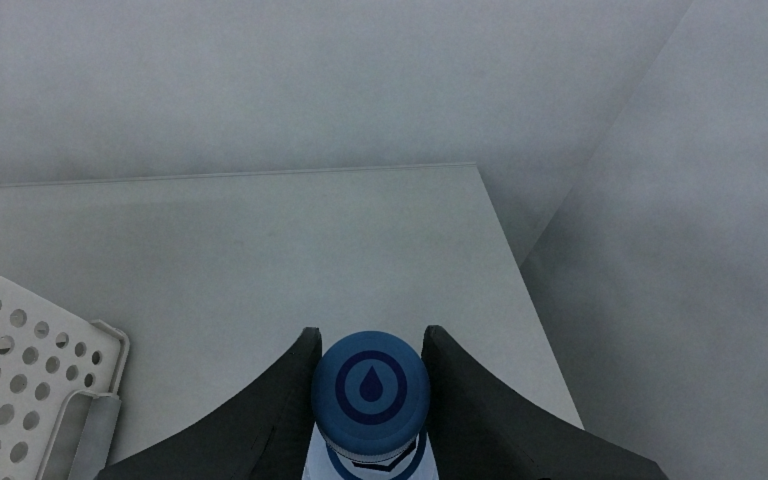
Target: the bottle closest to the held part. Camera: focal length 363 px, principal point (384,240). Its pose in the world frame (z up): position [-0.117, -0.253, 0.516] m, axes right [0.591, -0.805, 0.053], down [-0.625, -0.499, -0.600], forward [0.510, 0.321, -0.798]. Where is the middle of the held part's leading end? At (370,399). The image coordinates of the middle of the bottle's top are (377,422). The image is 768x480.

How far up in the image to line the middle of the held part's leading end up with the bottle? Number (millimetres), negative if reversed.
-4

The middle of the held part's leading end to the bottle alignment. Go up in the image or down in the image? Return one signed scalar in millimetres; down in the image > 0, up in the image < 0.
4

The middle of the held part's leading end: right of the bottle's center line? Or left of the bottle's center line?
Left

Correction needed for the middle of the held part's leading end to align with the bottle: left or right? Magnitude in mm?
3 mm right

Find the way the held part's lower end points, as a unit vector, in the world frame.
[-0.01, -0.01, -1.00]

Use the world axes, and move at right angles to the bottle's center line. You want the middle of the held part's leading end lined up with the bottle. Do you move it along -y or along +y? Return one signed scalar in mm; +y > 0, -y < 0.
-4
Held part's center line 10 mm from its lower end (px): (371,389)
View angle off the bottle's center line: 10°
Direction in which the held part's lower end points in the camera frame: [-0.05, 0.61, 0.79]

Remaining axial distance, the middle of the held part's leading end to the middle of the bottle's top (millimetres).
Can't tell exactly when looking along the axis: about 7 to 20 mm. A look from the side would help.
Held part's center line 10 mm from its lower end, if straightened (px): (371,389)
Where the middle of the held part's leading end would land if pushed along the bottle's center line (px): (369,408)
